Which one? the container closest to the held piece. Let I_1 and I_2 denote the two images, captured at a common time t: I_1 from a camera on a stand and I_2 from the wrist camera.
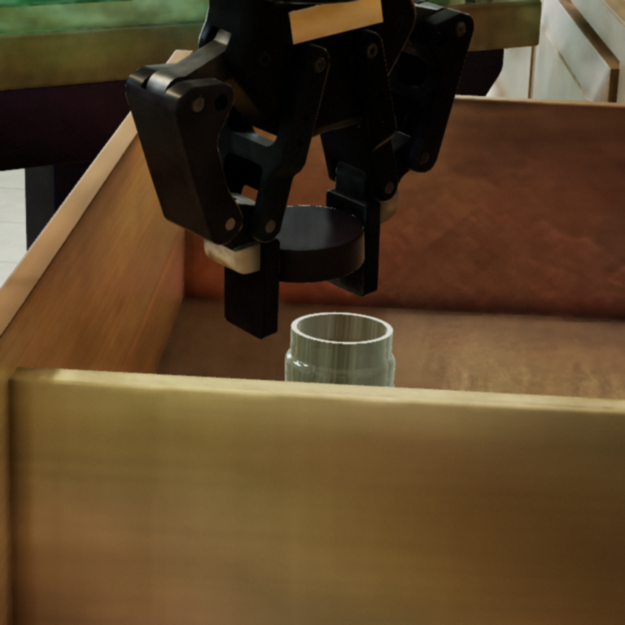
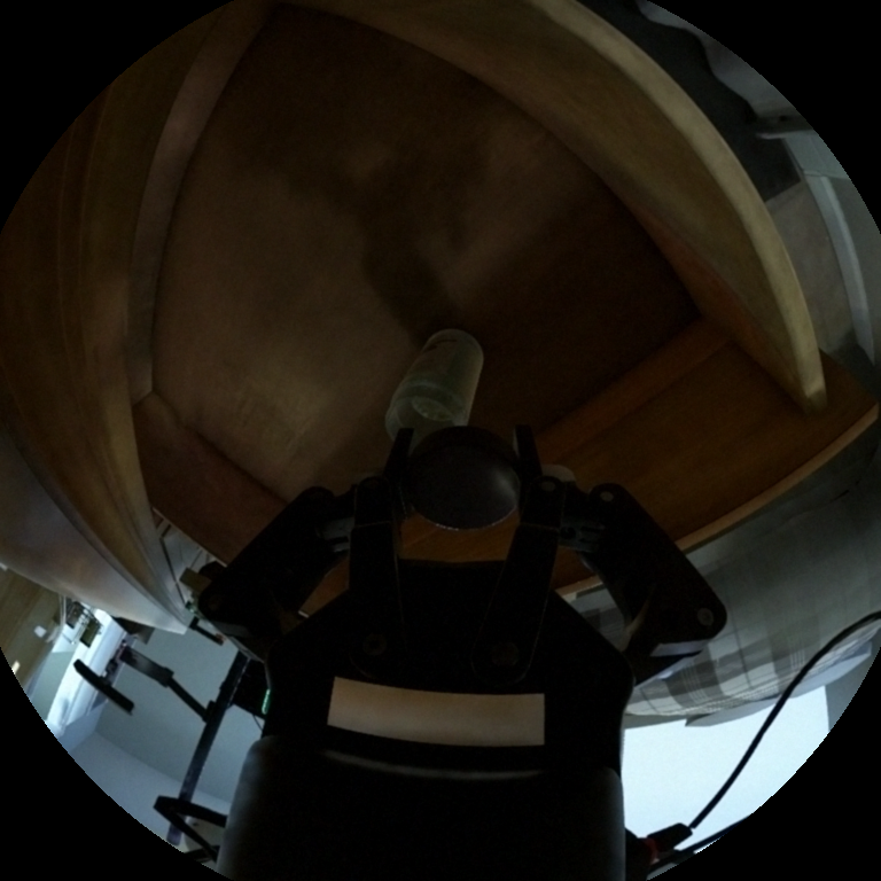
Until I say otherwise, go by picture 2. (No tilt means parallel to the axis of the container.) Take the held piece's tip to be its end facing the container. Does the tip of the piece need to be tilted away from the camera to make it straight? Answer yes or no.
no

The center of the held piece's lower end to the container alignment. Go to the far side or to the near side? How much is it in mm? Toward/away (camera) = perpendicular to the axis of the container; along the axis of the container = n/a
Far side, 14 mm

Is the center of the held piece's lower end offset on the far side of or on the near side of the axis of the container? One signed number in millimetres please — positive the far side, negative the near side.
-14

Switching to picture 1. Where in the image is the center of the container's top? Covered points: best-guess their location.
(341, 327)

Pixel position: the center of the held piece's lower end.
(302, 258)

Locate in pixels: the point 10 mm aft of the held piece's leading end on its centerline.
(302, 232)

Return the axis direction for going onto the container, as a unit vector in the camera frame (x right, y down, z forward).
[-0.04, 0.95, 0.30]

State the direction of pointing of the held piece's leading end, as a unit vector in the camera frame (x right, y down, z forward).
[0.01, 0.91, 0.42]

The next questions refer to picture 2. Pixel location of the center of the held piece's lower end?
(464, 471)

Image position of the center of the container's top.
(421, 429)

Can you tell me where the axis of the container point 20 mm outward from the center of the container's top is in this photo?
(410, 456)

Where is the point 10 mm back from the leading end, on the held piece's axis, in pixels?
(463, 489)

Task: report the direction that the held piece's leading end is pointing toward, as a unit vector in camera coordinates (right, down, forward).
[0.09, -0.58, 0.81]

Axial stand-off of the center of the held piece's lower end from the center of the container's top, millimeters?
33 mm

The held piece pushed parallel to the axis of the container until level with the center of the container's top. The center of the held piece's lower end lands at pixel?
(475, 423)

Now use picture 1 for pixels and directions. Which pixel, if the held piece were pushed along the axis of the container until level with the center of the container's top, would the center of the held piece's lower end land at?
(299, 344)
